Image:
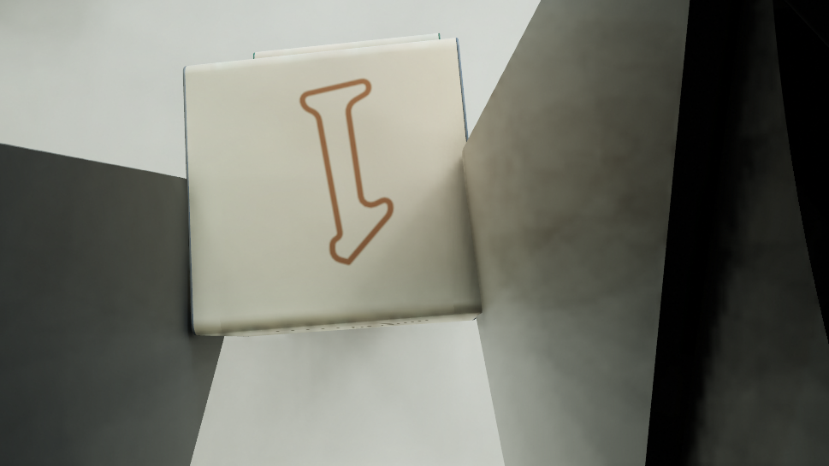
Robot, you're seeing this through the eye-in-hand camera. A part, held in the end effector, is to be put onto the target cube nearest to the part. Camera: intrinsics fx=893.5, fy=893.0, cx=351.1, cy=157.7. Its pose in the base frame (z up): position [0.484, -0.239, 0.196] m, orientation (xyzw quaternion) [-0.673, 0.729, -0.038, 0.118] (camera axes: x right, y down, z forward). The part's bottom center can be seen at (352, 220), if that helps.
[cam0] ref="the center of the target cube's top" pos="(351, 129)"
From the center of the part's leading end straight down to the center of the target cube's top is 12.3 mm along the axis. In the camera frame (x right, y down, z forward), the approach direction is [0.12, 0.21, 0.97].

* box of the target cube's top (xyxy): [251, 29, 458, 232]
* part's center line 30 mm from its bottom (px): (319, 180)
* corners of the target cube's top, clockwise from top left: (251, 49), (441, 29), (458, 215), (259, 232)
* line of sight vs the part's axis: 10°
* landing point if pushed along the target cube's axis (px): (362, 231)

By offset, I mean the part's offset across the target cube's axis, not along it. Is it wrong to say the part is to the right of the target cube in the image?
No

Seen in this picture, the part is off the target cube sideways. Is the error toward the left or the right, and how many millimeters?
Toward the right, 1.7 mm

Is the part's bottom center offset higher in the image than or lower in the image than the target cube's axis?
lower

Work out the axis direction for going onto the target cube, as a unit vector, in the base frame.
[0.00, 0.00, -1.00]

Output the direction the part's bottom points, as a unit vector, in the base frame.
[0.01, 0.00, -1.00]

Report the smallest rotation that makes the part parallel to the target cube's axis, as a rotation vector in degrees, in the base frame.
[0, 1, 0]

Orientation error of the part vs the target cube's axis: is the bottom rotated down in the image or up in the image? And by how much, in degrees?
0°

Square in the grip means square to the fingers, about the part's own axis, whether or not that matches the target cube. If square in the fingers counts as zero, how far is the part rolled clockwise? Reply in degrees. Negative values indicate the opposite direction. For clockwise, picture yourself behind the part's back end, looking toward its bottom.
0

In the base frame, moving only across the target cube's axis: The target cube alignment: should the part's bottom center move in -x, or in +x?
+x
